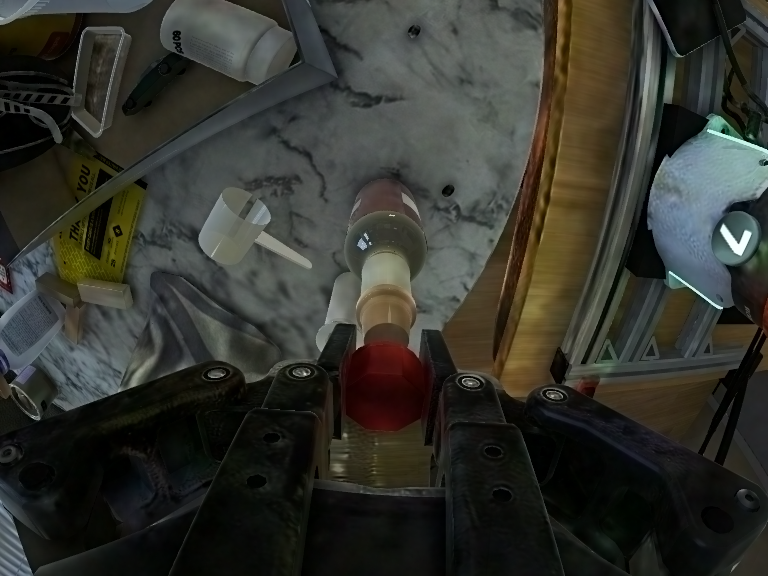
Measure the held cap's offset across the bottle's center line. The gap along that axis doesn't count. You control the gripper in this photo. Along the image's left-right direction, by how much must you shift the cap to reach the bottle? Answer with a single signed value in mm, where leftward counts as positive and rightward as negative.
-1 mm

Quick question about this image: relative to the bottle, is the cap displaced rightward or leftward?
It's displaced leftward.

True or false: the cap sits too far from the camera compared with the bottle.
False

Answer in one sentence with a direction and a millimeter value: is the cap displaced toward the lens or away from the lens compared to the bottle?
It is displaced 9 mm toward the lens.

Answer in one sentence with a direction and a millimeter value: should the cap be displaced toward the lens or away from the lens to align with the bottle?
It should be displaced 9 mm away from the lens.

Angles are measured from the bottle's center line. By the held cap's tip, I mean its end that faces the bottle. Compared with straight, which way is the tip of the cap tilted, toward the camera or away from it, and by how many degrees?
Away from the camera, 3.4°

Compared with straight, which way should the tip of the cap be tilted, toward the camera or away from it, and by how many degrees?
Toward the camera, 3.4°
